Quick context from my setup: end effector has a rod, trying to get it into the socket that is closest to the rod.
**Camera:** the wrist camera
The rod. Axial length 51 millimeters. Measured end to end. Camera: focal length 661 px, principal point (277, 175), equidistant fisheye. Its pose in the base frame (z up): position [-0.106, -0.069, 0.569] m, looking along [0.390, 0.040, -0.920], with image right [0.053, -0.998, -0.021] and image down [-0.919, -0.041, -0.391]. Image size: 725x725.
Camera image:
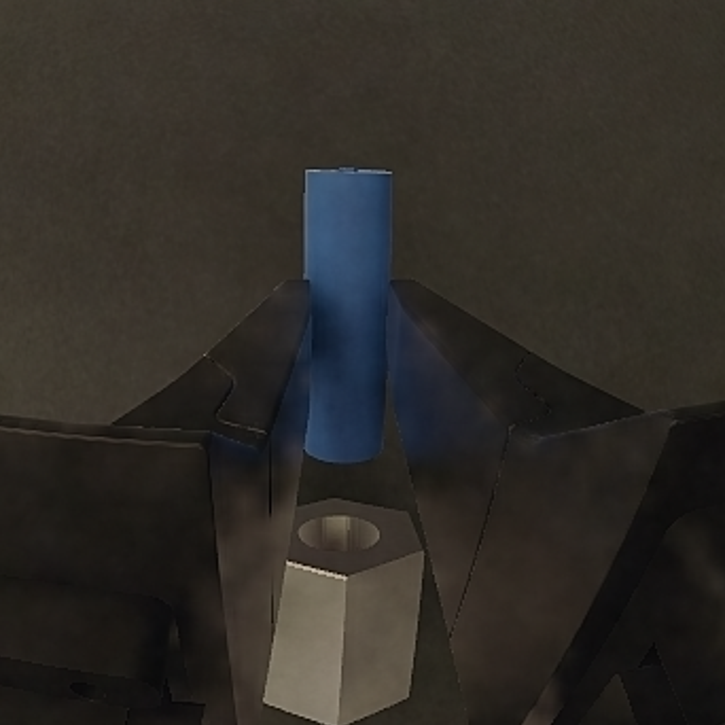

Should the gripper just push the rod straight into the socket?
No. Swing the rod's back end 6° away from the camera, pivoting on its leading end. Shift the rod 0.92 cm away from the camera. Then guide it straight in.
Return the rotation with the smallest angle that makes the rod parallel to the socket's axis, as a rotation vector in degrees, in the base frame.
[0, 6, 0]
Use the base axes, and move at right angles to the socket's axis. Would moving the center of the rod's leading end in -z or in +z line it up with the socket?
-z
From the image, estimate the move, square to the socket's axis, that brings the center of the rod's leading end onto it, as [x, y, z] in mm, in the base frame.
[3.1, -0.5, -8.6]
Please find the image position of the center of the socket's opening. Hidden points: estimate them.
(339, 532)
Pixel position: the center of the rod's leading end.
(343, 450)
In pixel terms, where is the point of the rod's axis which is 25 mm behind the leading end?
(347, 319)
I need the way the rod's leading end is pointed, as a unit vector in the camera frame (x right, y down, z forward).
[0.00, 1.00, 0.05]
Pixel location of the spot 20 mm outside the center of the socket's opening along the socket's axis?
(342, 443)
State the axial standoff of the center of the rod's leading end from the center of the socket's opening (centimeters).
2.20 cm
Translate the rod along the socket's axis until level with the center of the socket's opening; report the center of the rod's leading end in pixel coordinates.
(339, 554)
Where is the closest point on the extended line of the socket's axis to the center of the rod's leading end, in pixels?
(342, 434)
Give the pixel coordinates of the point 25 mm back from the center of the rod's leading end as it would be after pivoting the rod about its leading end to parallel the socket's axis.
(346, 316)
